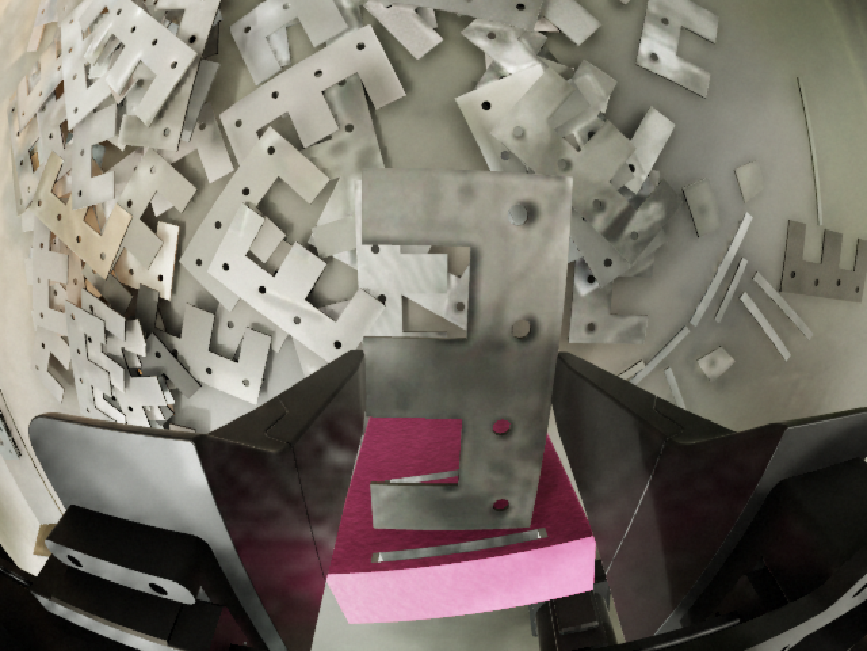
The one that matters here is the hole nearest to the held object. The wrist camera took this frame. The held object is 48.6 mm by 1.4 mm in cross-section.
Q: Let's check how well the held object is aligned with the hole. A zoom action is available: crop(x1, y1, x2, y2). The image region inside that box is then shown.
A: crop(150, 60, 690, 600)
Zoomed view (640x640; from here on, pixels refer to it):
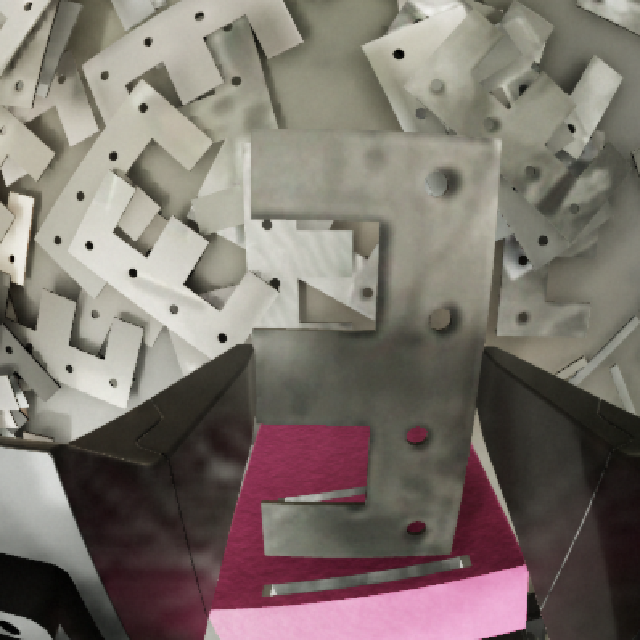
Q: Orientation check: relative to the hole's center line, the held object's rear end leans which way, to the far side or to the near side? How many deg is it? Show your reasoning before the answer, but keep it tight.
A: If it were straight, the held object would be seen about 48° from end-on
It's seen about 46° from end-on
Its rear end leans 48 - 46 = 2° to the near side, so its leading end points to the far side
Answer: 2° to the near side
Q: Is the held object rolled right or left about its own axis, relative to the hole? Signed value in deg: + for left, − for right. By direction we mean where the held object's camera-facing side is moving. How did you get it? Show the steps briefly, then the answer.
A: Across its leading end, its midline runs from [264, 553] to [449, 552]
Matched to the hole, that would run from [265, 552] to [450, 553]
So it's rolled about 1° right
Answer: -1
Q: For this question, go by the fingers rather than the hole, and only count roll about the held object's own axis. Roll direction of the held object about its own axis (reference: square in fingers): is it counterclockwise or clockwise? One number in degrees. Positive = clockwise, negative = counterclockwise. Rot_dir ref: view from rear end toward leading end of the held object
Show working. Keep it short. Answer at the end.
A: Across its leading end, its midline runs from [264, 553] to [449, 552]
Square in the fingers, that would run from [264, 554] to [449, 552]
So it's rolled about 1° clockwise
Answer: 1
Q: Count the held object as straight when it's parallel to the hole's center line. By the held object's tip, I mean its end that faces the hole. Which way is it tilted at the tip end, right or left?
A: left
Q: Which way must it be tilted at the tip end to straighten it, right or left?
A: right
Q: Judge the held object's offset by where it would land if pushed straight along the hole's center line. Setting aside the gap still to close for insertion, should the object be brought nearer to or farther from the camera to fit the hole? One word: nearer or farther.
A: nearer
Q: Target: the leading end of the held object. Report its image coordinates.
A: [358, 555]
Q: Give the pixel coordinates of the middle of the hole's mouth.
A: [365, 579]
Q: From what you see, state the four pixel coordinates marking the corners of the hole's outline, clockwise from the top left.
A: [272, 584], [459, 556], [462, 567], [270, 595]
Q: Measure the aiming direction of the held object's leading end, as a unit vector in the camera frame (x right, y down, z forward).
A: [-0.02, 0.96, 0.29]
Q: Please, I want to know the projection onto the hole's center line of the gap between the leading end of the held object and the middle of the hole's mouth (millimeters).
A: 7.6
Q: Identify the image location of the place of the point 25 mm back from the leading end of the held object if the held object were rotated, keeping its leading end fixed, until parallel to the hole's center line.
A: [340, 479]
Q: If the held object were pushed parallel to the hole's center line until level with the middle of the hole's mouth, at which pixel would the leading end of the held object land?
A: [363, 575]
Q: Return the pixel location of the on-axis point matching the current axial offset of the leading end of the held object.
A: [360, 559]
